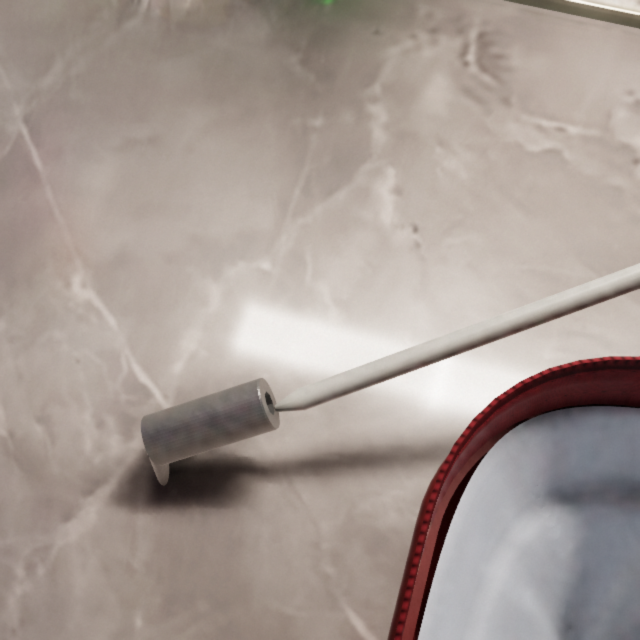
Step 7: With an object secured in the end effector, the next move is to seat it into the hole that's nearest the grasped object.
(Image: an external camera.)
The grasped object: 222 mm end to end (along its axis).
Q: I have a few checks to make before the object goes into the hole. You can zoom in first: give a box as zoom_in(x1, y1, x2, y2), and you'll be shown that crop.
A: zoom_in(250, 360, 350, 460)
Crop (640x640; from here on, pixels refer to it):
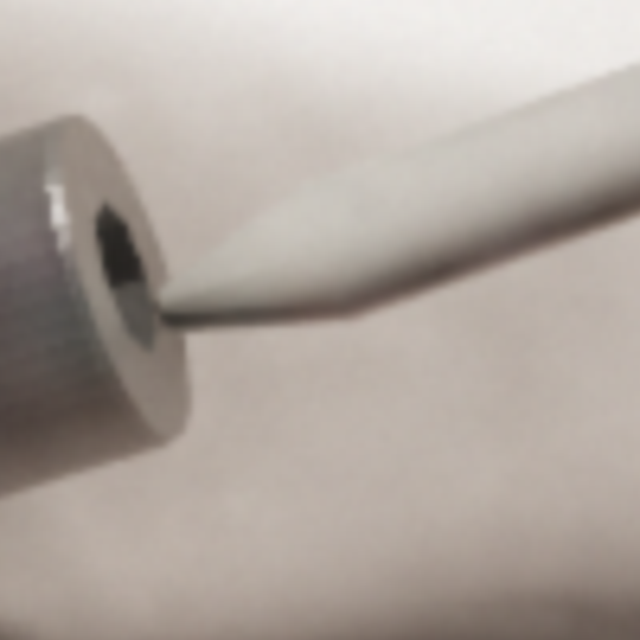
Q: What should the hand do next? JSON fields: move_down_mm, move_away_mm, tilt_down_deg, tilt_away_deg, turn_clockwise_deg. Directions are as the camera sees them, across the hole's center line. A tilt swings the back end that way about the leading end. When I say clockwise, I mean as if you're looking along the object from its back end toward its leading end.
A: {"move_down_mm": -2.0, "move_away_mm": -3.7, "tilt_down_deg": 2, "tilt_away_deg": -3, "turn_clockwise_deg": 0}
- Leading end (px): (161, 313)
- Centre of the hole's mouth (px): (126, 277)
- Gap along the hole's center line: 0 mm
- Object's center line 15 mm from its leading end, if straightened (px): (476, 213)
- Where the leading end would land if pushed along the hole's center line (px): (159, 314)
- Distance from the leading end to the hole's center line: 4 mm
